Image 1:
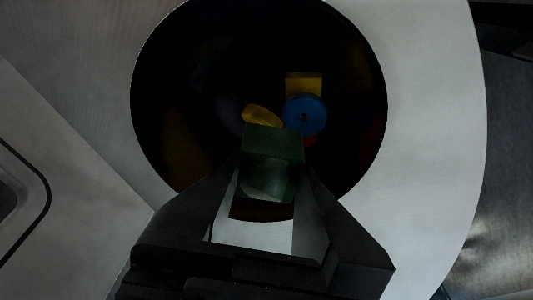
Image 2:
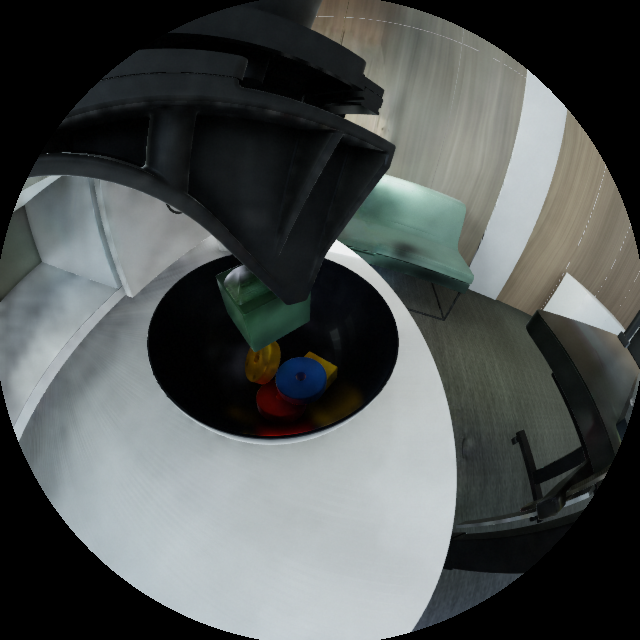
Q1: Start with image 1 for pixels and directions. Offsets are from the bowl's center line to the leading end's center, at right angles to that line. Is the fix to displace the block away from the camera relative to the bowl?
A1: No
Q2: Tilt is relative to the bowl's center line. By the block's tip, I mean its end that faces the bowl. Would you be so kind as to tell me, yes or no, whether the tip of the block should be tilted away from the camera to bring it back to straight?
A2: Yes
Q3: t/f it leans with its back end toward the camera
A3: false
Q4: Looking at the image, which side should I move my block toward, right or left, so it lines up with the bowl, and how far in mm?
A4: Left, 10 mm
